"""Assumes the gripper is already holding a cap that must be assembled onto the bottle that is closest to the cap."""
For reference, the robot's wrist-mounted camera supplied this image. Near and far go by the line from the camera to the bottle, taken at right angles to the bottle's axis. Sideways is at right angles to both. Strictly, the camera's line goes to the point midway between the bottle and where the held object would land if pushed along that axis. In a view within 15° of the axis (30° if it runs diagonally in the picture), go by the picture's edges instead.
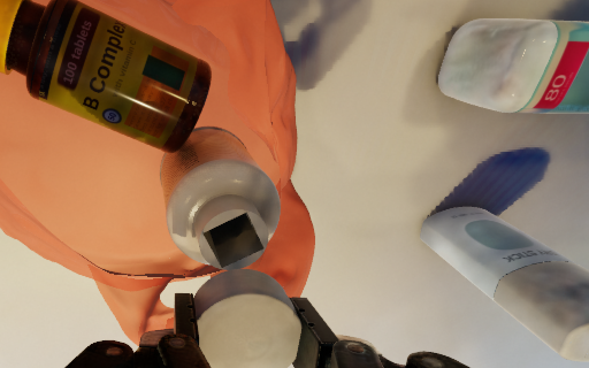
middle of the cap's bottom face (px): (239, 311)
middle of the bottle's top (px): (233, 241)
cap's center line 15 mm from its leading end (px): (245, 334)
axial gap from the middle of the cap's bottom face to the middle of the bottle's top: 33.5 mm
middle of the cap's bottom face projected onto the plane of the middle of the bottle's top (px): (223, 265)

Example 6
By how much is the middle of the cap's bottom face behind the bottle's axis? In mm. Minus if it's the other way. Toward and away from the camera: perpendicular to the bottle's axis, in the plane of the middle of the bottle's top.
+10.6

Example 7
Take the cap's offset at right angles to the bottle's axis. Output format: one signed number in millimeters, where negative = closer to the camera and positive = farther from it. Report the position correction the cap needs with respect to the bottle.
-10.6

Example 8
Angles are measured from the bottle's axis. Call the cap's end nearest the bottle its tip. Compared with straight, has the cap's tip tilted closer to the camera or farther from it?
Farther from the camera.

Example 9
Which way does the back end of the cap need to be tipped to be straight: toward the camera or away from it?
The back end needs to be tipped away from the camera.

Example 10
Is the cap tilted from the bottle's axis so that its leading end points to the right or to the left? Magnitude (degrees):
right, 2.7 degrees
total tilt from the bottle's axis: 7.2 degrees
